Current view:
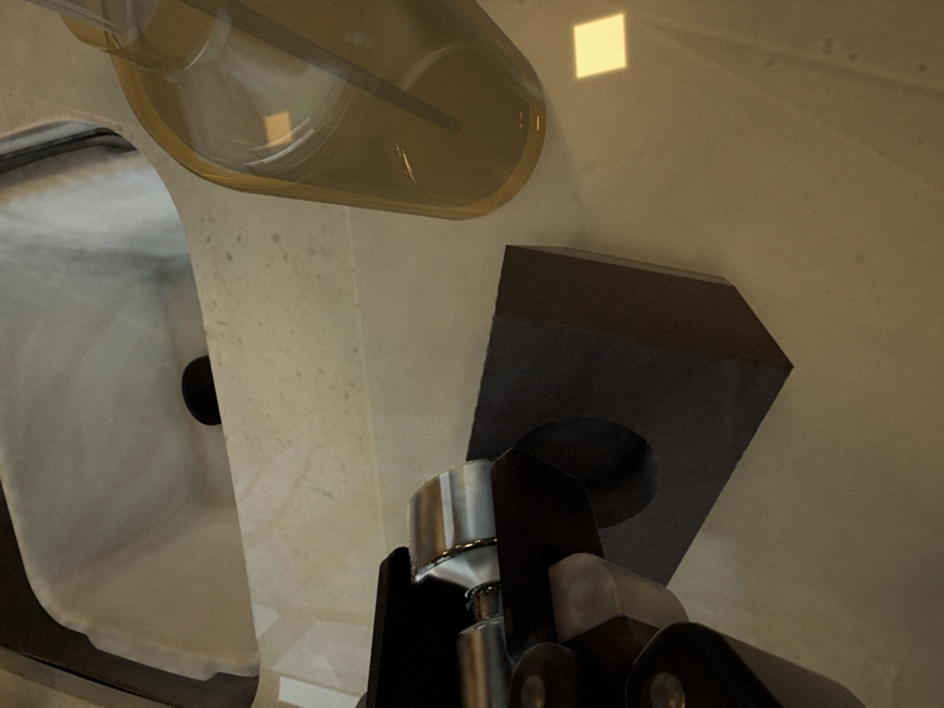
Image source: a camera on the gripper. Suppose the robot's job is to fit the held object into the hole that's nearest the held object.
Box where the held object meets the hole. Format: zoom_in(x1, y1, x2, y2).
zoom_in(340, 208, 840, 708)
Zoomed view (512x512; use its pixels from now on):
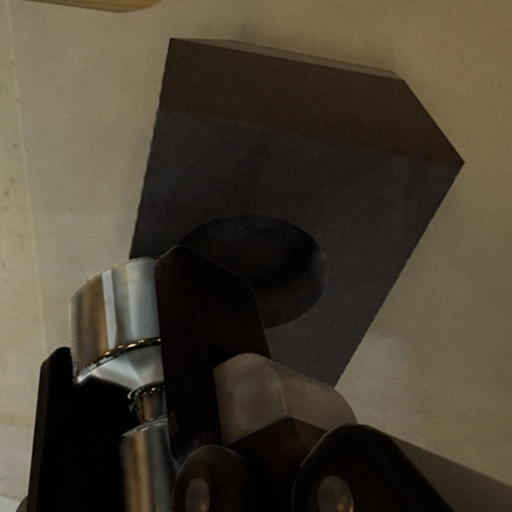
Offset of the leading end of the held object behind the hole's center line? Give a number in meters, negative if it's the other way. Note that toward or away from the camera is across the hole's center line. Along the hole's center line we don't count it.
+0.001
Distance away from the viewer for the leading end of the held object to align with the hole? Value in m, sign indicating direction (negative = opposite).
-0.001
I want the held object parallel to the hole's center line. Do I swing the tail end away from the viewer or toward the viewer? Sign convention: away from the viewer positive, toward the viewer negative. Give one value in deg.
-13
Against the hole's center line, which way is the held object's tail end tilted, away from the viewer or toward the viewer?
away
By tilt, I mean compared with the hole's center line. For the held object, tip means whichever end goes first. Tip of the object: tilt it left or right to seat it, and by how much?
Right by 13°
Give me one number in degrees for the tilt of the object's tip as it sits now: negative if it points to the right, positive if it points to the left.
+13°
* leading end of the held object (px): (148, 299)
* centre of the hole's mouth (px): (246, 276)
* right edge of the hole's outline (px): (327, 280)
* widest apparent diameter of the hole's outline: 160 px
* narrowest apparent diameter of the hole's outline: 115 px
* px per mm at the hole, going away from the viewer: 3.1
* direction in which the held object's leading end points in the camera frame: [-0.13, -0.69, 0.71]
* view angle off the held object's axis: 61 degrees
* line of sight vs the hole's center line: 45 degrees
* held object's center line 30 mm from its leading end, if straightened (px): (132, 426)
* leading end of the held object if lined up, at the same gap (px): (248, 302)
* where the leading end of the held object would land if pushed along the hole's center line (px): (151, 273)
